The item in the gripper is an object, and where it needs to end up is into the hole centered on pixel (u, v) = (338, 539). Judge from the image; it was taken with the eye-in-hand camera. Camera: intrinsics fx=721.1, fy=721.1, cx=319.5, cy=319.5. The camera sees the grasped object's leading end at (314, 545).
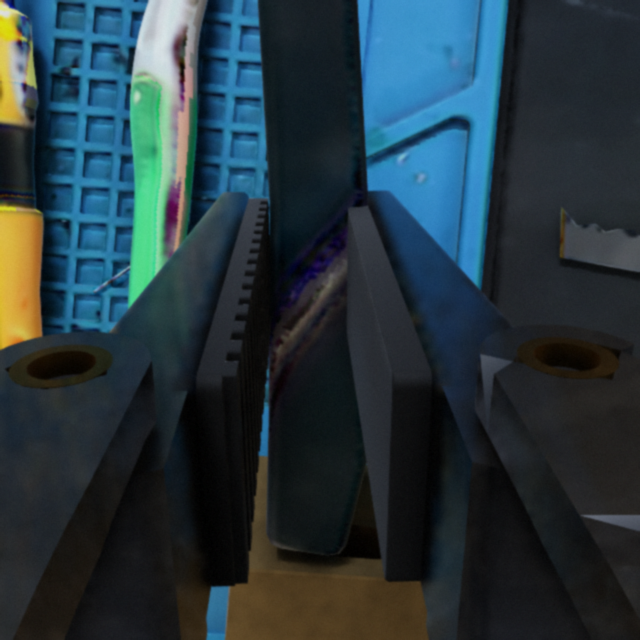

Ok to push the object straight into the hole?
No. Swing the object's rear end 8° to the right, pivoting on its leading end. Twist it 3° anticlockwise, as seen from its rear end. Move the object 4.2 mm to the right and 6.4 mm further from the camera. Then guide it straight in.
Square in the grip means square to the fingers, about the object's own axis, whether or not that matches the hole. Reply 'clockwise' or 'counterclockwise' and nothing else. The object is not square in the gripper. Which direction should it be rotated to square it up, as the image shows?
counterclockwise
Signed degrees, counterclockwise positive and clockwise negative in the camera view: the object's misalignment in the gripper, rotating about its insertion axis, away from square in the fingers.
-2°
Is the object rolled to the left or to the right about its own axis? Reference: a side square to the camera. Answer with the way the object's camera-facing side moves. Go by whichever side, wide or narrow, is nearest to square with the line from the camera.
left
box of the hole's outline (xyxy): [289, 521, 388, 559]
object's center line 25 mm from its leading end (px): (312, 425)
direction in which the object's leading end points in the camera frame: [0.01, 0.94, 0.35]
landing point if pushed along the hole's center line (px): (313, 557)
